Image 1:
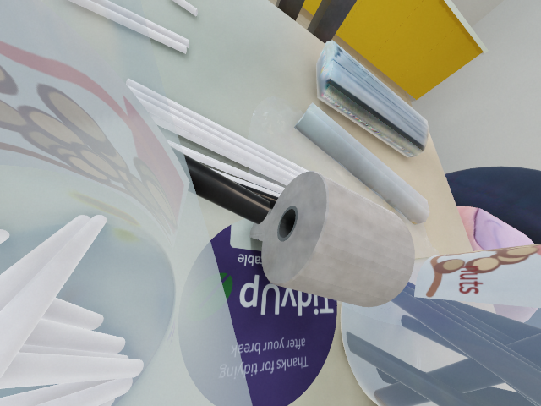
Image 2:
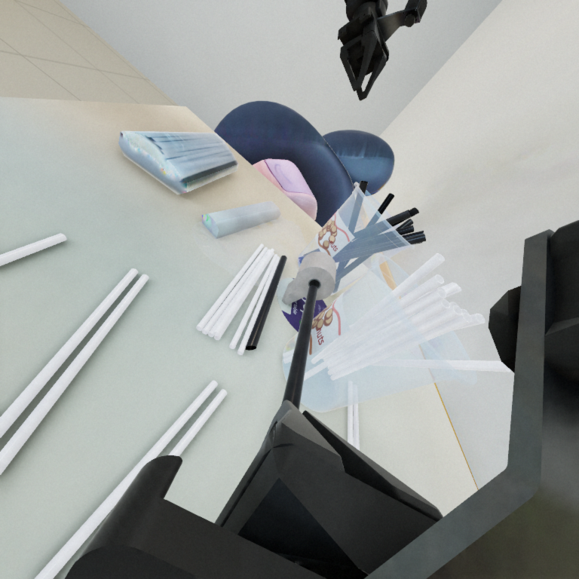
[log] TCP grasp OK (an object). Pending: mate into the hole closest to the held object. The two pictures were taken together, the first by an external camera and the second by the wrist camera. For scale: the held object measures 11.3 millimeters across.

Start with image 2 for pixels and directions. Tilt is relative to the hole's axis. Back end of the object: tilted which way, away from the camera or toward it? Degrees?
Toward the camera, 7°
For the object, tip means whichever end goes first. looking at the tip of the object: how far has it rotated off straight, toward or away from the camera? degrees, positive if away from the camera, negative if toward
+7°
